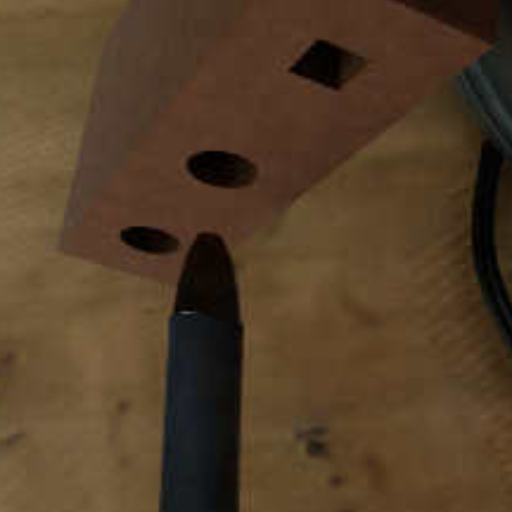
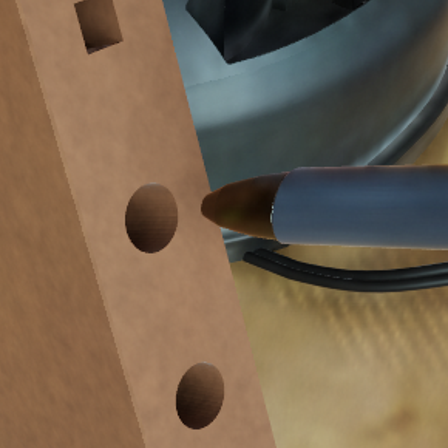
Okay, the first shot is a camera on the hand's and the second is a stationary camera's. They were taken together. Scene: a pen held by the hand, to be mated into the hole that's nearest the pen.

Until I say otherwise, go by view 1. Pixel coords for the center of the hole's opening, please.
(222, 170)

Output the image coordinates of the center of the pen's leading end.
(209, 233)

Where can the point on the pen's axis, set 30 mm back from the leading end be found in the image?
(200, 454)

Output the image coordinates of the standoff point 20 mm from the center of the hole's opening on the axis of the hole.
(204, 294)

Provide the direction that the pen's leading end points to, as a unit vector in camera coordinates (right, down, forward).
[0.05, -0.95, 0.31]

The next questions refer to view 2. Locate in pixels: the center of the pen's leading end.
(205, 206)

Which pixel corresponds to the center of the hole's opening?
(152, 218)

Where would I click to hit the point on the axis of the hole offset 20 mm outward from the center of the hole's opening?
(265, 216)

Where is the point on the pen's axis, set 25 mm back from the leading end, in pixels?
(394, 207)

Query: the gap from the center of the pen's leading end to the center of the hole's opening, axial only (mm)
11.9 mm

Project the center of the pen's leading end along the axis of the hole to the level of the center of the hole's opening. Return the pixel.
(141, 208)

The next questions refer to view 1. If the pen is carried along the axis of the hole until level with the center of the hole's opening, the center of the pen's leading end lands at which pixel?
(220, 160)

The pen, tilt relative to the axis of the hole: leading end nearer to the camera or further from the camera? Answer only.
Nearer

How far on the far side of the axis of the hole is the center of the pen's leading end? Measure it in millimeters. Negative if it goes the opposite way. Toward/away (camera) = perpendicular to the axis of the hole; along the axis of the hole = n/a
-2.4

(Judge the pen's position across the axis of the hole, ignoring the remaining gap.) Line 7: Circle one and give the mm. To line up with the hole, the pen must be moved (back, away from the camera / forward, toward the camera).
Back, away from the camera, 2.4 mm
